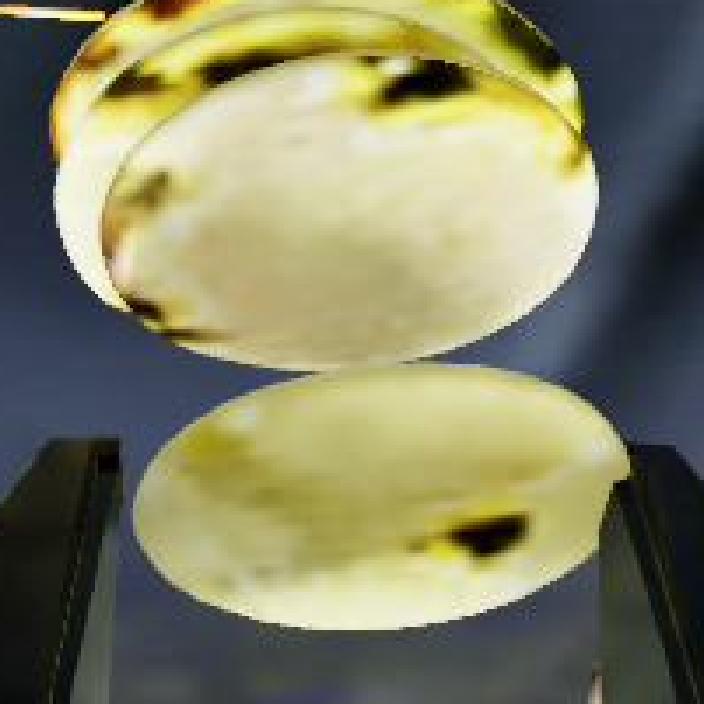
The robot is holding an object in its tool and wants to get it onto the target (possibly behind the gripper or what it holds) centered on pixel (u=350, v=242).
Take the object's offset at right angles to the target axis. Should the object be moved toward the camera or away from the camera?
toward the camera
